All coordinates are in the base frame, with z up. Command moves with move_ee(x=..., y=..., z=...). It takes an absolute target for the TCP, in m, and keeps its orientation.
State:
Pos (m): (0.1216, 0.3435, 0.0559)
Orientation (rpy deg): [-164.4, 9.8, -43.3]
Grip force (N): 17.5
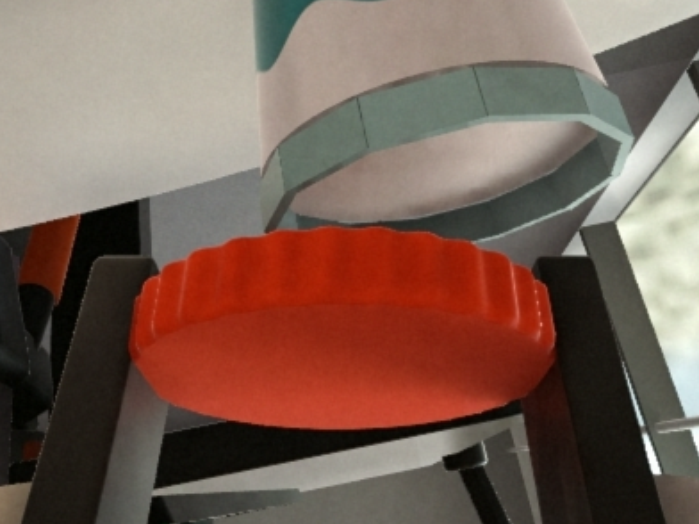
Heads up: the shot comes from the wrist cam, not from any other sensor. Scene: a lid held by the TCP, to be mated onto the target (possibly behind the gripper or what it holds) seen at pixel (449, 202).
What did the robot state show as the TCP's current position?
(0.1216, 0.3435, 0.0559)
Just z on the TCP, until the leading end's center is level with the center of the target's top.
move_ee(x=0.1216, y=0.3435, z=0.0461)
